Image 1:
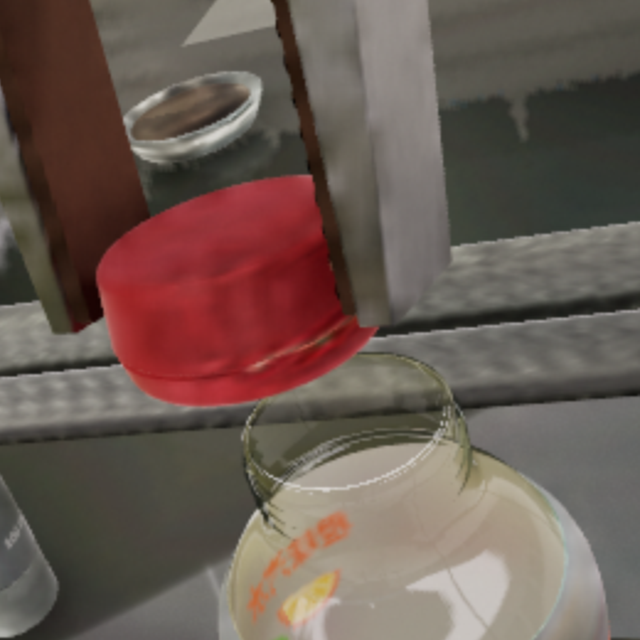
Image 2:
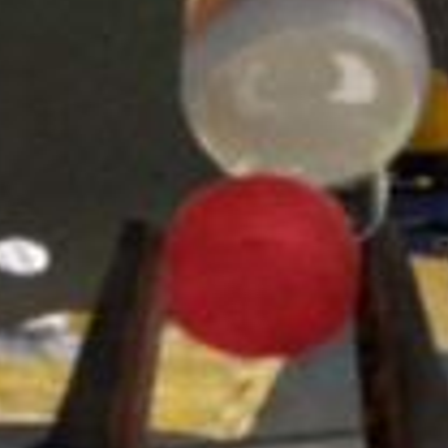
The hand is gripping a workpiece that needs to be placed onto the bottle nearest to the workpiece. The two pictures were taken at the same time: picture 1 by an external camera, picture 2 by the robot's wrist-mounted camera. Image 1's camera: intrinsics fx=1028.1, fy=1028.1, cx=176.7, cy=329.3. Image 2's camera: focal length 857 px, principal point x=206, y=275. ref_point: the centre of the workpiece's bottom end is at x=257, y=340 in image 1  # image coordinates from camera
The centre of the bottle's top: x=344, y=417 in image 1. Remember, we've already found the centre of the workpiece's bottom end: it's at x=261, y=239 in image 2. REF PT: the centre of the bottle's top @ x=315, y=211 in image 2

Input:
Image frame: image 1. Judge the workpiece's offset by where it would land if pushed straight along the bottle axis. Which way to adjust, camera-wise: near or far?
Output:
Near.
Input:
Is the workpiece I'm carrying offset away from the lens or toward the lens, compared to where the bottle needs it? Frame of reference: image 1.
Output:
It's offset away from the lens.
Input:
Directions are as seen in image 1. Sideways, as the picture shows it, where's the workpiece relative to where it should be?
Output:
Too far left
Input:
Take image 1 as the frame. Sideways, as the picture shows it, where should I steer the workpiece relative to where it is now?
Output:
Further right
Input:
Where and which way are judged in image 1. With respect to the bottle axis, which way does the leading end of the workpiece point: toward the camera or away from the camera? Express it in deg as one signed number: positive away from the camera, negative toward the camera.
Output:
-8
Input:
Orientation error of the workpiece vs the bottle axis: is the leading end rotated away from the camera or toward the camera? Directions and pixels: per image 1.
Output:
Toward
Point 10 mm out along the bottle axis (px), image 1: x=326, y=361
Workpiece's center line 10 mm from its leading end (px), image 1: x=238, y=277
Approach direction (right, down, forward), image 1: [0.32, 0.80, 0.51]
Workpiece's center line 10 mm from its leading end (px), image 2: x=260, y=274
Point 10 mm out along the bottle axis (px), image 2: x=318, y=248
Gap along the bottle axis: 10.2 mm
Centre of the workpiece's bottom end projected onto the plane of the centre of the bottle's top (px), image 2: x=259, y=200
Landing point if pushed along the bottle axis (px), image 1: x=277, y=395
